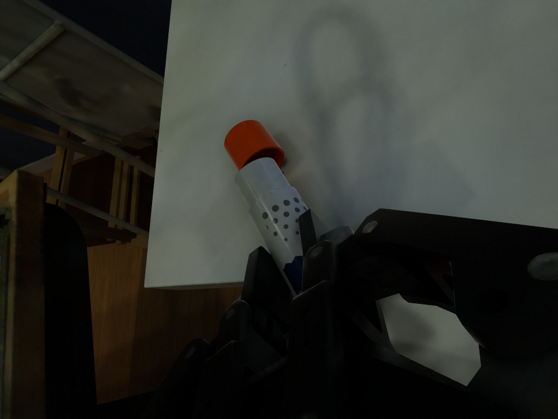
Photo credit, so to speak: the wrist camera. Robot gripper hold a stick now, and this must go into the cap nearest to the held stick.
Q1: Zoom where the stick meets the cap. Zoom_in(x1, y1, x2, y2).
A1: zoom_in(190, 60, 390, 260)
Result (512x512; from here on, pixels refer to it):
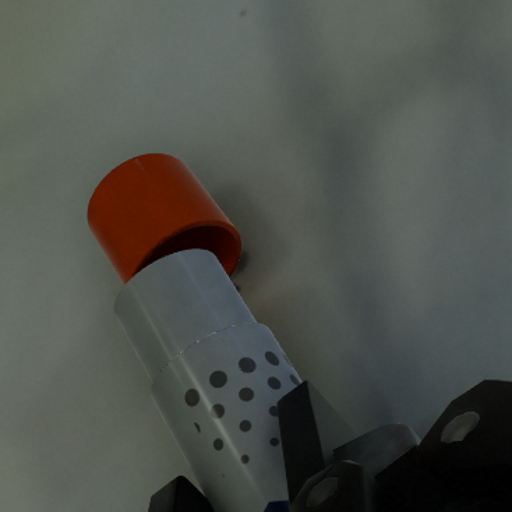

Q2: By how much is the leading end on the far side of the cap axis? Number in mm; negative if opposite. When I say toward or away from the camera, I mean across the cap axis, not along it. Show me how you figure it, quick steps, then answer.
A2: Leading end at [166, 287], cap at [187, 270]
Gap along the axis ≈ 7.7 mm
Pushed straight in, it lands at [150, 262]
Its miss has a component of 27.9 px nearer to the camera
Scale that way ≈ 2.9 px/mm
Offset = 27.9 / 2.9 = 9.6 mm
Answer: -9.6

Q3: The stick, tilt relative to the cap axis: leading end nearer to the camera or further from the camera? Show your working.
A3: If it were straight, the stick would be seen about 54° from end-on
It's seen about 63° from end-on
Its tail end leans 63 - 54 = 9° further from the camera, so its leading end points nearer to the camera
Answer: Nearer

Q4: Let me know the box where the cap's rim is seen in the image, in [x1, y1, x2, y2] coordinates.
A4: [135, 225, 238, 311]

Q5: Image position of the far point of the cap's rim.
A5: [205, 297]

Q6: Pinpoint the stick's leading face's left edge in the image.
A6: [117, 317]

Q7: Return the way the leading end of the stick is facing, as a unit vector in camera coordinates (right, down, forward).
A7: [-0.47, -0.81, 0.34]

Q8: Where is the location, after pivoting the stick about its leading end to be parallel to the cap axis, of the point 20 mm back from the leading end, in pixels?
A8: [213, 358]

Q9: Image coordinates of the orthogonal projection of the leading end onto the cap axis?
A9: [204, 294]

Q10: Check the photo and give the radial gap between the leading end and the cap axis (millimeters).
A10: 11.2
